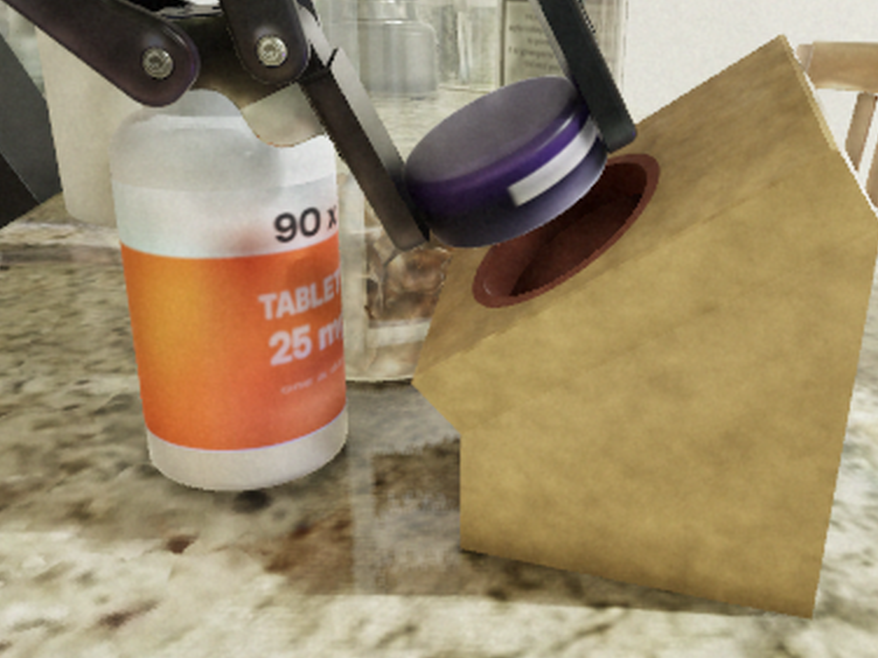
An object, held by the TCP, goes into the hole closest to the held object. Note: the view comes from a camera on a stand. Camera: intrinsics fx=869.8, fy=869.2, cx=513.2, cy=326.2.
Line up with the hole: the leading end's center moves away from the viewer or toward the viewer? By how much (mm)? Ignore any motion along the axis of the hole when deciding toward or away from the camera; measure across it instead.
0.8 mm away

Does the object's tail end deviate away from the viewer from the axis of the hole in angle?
no

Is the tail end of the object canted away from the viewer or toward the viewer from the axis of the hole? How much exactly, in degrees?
7° toward

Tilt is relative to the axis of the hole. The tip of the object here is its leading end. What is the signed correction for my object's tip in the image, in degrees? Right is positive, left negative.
9°

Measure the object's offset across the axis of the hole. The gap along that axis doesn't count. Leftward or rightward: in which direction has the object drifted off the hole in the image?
Leftward

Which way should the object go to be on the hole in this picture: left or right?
right
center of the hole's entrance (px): [561, 227]
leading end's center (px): [518, 188]
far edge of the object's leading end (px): [497, 157]
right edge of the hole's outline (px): [641, 165]
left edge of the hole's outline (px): [484, 288]
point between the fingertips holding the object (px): [516, 188]
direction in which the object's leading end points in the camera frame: [0.43, 0.73, 0.53]

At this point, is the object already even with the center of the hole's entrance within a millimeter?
no
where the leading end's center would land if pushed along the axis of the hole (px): [554, 234]
